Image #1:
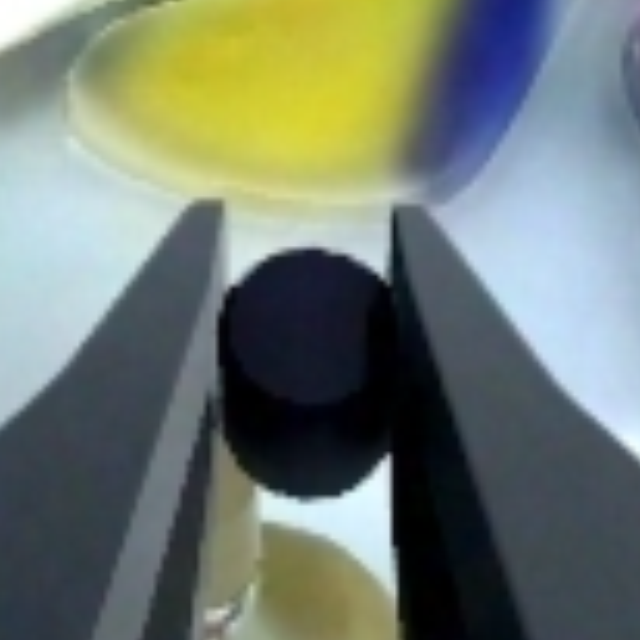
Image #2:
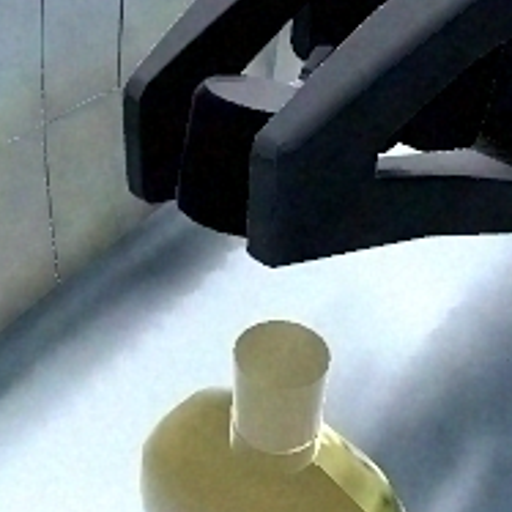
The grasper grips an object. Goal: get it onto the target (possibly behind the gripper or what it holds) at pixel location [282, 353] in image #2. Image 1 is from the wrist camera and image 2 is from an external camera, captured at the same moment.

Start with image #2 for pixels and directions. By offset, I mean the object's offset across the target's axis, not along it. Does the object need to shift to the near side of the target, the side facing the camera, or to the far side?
near

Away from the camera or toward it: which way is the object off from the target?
away

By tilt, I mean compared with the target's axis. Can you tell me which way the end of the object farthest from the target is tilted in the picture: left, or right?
Right

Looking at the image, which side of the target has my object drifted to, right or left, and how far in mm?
Left, 6 mm

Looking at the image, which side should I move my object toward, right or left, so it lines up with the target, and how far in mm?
Right, 6 mm

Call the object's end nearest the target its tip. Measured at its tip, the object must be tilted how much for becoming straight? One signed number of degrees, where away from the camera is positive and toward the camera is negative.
+8.8°
